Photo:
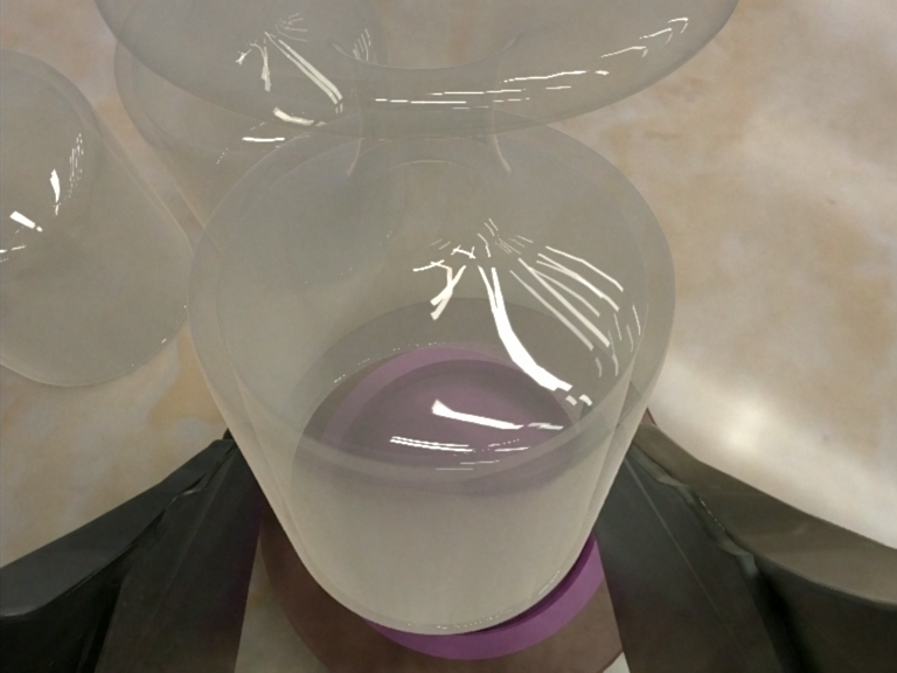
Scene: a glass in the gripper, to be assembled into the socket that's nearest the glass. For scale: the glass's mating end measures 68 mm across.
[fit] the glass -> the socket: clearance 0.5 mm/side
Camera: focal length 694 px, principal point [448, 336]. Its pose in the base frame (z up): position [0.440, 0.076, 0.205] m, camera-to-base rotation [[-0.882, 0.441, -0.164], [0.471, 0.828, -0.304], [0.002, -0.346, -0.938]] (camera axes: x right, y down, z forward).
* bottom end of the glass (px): [439, 469]
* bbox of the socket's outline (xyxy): [330, 360, 601, 634]
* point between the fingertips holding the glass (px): [435, 398]
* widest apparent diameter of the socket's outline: 277 px
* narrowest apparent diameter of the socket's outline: 270 px
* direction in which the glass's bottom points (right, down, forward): [0.00, 0.59, 0.81]
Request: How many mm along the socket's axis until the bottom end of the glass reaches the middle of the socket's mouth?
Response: Can't tell exactly from nearly end-on: roughly 21 to 40 mm. A look from the side would settle it.
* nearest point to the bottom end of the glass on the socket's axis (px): [469, 470]
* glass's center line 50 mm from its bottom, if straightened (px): [436, 414]
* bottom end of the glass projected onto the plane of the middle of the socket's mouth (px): [440, 487]
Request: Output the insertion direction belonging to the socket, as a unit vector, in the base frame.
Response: [0.00, 0.00, -1.00]
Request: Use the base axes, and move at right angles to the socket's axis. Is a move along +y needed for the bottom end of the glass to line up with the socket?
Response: yes
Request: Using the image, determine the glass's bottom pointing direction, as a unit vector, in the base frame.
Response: [0.12, 0.24, -0.96]
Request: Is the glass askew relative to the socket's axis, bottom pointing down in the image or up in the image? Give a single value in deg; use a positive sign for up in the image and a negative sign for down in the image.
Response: -16
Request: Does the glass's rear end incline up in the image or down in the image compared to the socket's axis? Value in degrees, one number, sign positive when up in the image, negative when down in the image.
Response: 16
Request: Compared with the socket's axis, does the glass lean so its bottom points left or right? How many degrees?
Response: 0 degrees
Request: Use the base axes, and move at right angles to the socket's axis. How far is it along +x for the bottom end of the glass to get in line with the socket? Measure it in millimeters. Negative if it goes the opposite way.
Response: -5.7
